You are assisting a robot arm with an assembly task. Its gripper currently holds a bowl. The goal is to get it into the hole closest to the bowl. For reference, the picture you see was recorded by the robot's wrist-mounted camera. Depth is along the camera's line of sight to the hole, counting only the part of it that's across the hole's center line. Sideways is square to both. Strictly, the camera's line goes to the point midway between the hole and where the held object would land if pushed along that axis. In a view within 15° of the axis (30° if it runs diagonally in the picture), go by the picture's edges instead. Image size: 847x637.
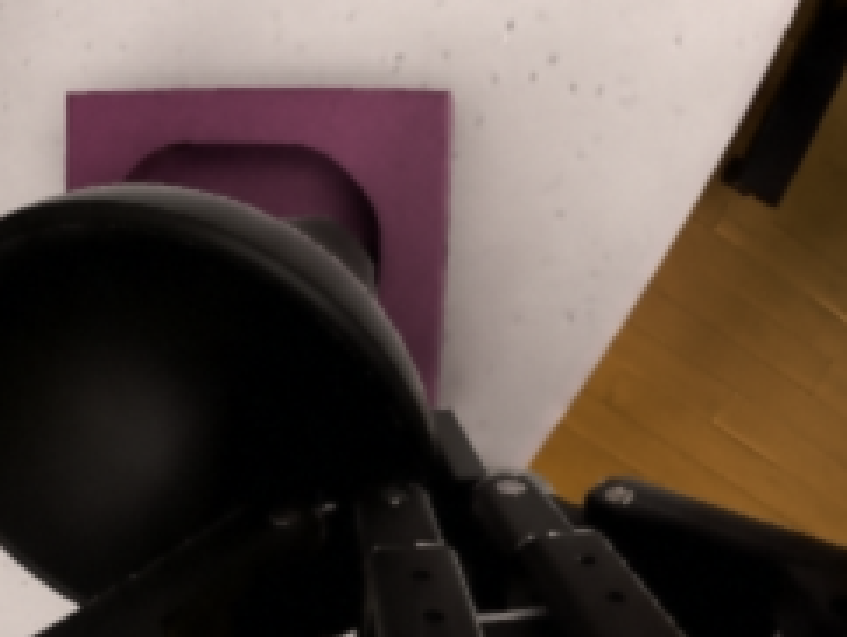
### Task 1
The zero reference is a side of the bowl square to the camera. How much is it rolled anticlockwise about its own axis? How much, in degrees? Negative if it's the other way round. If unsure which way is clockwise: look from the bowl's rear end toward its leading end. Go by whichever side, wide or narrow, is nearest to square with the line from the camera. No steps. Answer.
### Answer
27

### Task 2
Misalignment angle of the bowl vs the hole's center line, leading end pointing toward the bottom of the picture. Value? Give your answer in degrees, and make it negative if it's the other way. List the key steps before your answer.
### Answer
Leading end at (234, 328)
50 mm back along its center line: (165, 440)
If it were straight, that would be at (154, 377)
The difference has a component of 61.5 px toward the bottom of the picture
At about 4.58 px/mm, that's 61.5 / 4.58 = 13.4 mm
Its rear end leans asin(13.4 / 50) = 16° that way, so its leading end points toward the top of the picture
Answer: -16

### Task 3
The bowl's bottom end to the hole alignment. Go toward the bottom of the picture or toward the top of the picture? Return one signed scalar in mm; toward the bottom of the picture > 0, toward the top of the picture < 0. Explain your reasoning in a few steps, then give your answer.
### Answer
Leading end at (234, 328), hole at (234, 289)
Gap along the axis ≈ 12.0 mm
Pushed straight in, it lands at (248, 319)
Its miss has a component of 33.7 px toward the bottom of the picture
Scale that way ≈ 3.49 px/mm
Offset = 33.7 / 3.49 = 9.7 mm
Answer: -9.7
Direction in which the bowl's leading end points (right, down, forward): [0.25, -0.43, 0.87]
